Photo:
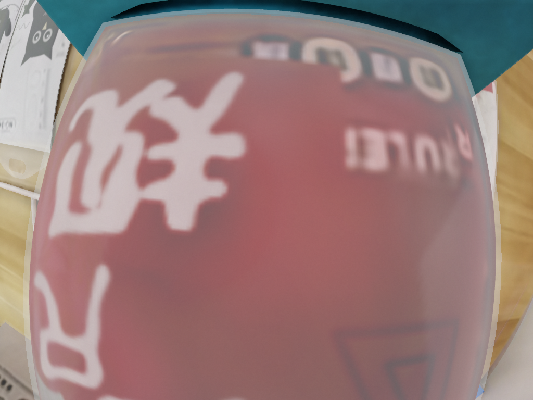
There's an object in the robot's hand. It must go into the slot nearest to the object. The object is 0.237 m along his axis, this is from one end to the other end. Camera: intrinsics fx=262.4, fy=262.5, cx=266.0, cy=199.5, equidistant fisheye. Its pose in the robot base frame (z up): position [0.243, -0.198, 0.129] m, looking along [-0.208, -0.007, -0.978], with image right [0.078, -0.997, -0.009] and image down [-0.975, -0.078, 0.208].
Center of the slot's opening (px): (294, 7)
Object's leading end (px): (286, 10)
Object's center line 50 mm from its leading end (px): (270, 284)
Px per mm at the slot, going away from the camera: 3.5
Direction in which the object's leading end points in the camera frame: [0.07, -0.97, 0.22]
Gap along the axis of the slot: 1.6 mm
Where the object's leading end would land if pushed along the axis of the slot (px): (286, 5)
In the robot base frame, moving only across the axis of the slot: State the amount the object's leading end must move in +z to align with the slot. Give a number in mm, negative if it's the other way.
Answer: -0.3
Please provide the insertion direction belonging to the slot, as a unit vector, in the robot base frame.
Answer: [0.93, 0.00, -0.37]
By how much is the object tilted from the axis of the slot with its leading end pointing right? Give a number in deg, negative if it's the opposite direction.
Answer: -1
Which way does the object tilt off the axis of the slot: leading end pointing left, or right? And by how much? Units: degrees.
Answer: Left, 1°
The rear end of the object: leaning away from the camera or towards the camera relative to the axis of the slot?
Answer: Towards
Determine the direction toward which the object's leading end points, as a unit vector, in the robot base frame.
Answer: [0.91, 0.01, -0.42]
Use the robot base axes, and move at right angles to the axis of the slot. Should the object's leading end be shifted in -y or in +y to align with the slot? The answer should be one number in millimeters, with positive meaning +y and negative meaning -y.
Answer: -1.6
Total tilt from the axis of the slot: 3°
